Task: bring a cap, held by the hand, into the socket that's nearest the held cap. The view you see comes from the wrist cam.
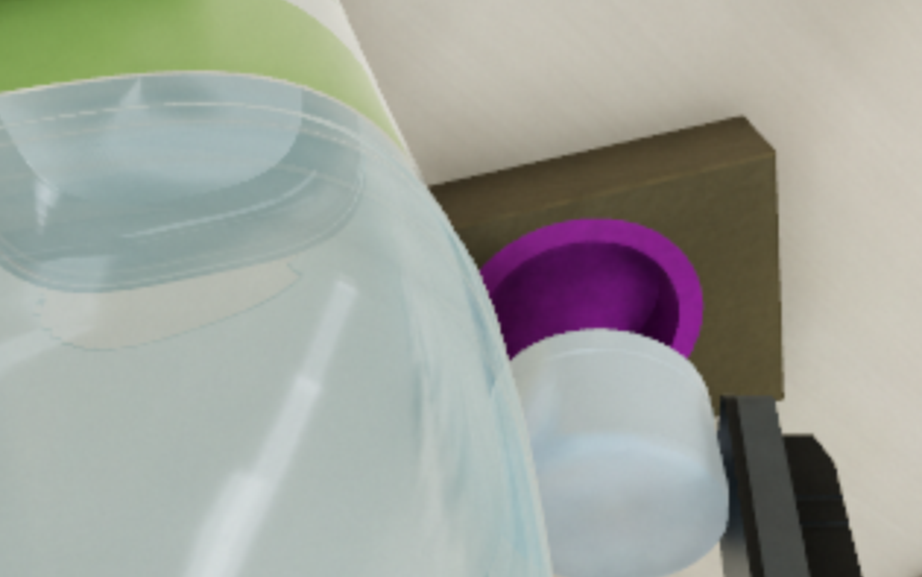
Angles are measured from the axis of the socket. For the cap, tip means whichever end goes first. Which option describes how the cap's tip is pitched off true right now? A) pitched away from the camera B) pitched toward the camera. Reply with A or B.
B

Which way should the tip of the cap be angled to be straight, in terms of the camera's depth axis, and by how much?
Away from the camera, 3°

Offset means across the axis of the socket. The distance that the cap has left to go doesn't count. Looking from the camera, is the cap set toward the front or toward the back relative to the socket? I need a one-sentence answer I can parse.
It is set toward the front.

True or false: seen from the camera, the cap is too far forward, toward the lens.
True

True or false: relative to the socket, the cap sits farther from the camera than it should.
False

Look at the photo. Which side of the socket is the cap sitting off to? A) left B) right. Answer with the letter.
A

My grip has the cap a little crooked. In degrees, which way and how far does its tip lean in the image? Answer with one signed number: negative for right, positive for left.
-15°

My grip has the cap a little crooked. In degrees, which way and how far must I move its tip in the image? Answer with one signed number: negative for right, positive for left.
15°

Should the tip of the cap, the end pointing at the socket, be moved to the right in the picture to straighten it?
No
